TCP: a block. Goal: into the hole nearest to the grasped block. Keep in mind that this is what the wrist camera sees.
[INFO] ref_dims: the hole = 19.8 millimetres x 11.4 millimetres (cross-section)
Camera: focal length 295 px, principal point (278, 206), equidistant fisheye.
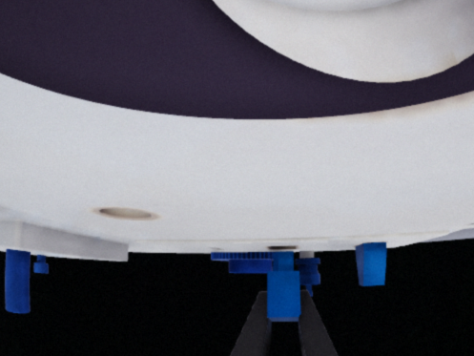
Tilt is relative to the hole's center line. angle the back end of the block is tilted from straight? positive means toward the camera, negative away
+14°
